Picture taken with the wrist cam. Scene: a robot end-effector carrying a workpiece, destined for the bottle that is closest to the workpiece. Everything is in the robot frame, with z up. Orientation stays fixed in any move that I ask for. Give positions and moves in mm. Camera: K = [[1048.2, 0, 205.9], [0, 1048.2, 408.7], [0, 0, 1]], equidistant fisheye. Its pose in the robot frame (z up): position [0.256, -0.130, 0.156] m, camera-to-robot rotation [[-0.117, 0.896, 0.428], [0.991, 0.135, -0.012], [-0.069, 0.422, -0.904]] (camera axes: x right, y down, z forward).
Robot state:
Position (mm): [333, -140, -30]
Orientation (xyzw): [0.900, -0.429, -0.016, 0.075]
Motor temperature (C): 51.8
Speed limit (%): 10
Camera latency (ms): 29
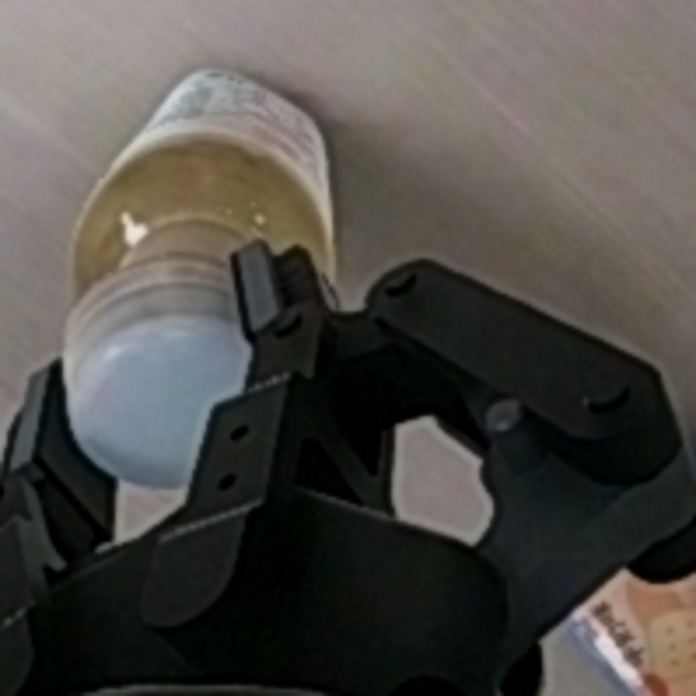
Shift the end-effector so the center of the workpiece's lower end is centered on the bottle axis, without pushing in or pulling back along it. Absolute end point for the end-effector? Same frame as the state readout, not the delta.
[333, -137, -30]
